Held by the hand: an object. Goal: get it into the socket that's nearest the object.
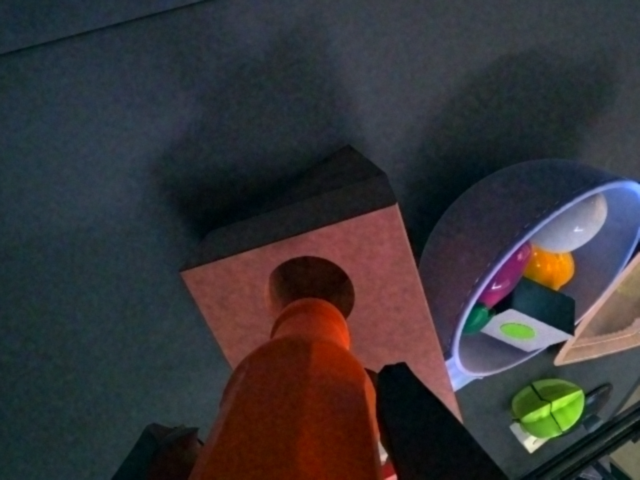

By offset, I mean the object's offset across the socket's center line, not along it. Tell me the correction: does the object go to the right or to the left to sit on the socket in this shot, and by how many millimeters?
To the left, 1.8 millimeters
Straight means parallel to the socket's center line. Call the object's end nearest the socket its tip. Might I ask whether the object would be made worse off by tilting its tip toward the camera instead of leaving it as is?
No
